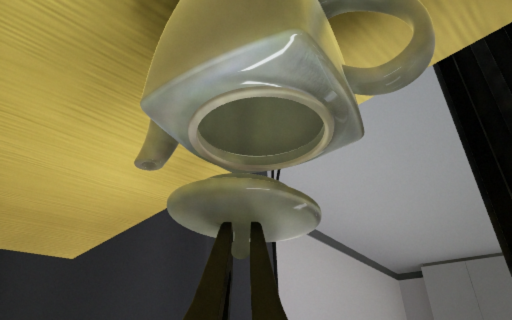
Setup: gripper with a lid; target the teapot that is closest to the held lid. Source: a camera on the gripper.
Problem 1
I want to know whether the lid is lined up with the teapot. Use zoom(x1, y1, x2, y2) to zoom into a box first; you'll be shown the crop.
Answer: zoom(100, 60, 350, 310)
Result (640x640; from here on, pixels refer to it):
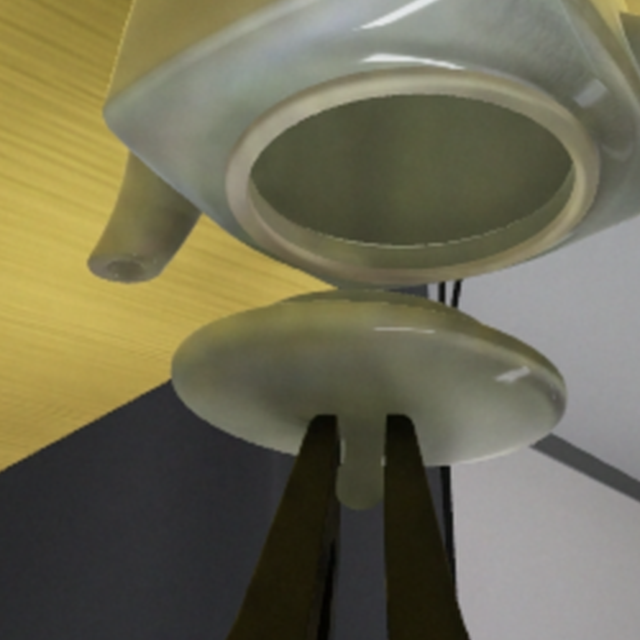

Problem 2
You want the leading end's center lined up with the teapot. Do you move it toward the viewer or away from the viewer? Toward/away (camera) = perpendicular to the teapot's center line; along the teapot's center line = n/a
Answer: toward

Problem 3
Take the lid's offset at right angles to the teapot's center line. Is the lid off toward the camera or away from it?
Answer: away

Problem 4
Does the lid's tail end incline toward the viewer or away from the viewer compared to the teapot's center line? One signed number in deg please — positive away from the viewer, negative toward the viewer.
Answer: -0.8

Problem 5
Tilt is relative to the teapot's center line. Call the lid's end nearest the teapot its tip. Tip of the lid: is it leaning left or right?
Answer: Right.

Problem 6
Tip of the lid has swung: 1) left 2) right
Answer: 2

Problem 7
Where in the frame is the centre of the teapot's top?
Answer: [412, 200]

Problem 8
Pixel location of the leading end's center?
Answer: [373, 348]

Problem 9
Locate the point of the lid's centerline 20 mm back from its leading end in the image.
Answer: [361, 479]

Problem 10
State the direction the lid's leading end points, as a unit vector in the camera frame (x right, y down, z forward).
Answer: [0.07, -0.86, 0.50]

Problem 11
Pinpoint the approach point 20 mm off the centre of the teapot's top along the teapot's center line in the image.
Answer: [418, 342]

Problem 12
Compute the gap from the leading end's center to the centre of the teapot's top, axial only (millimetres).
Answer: 9 mm

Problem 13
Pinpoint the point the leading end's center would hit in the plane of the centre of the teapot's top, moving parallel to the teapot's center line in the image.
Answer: [372, 293]
